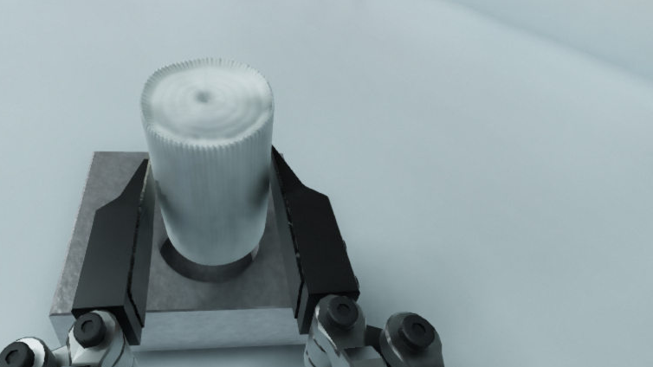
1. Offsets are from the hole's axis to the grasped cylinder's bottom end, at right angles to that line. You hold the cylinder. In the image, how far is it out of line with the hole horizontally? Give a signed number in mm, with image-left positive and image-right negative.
-2.2 mm

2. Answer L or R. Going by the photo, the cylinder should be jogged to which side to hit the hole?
L

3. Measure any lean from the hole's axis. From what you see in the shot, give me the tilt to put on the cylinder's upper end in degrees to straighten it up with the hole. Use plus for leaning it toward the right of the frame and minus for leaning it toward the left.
6°

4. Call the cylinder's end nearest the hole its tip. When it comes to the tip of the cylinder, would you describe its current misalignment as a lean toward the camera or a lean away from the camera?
Away
